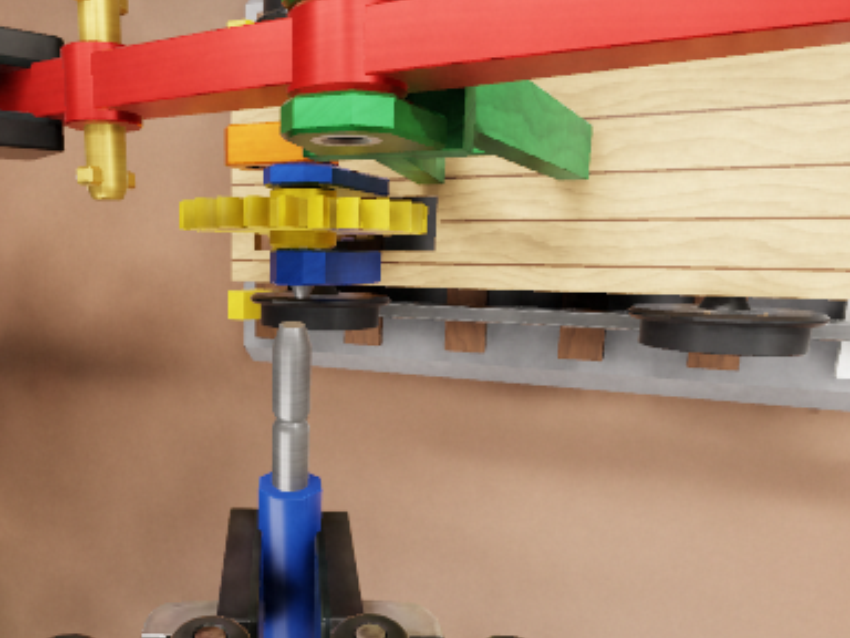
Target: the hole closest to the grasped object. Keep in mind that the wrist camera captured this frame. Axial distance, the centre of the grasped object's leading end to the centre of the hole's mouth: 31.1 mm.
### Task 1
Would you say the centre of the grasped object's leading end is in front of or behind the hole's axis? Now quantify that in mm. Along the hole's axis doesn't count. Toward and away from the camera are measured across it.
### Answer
Hard to tell from this view: somewhere between 2.0 mm in front and 9.0 mm behind. I'd look again from closer, or from another side.
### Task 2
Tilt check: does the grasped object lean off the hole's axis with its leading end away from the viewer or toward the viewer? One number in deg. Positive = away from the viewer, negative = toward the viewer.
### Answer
-10.9
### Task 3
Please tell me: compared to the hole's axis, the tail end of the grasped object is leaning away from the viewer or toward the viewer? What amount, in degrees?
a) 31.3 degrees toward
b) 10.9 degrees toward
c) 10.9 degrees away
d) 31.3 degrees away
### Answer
c
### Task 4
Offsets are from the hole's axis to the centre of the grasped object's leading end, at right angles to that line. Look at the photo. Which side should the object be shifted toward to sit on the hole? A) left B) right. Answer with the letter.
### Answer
B
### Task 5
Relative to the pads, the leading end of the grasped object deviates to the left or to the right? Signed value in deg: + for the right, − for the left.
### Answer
0.0
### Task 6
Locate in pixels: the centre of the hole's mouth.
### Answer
(345, 139)
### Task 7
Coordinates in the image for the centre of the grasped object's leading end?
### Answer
(292, 324)
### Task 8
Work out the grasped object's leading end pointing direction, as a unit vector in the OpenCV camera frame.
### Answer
[0.02, -0.93, -0.37]
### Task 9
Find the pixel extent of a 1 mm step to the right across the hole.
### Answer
5.9
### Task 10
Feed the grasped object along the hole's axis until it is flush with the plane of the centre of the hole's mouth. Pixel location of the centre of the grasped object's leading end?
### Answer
(293, 139)
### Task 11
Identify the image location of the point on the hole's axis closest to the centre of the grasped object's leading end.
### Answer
(342, 325)
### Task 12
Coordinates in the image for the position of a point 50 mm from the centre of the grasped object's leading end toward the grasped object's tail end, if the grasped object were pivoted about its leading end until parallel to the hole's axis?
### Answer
(290, 589)
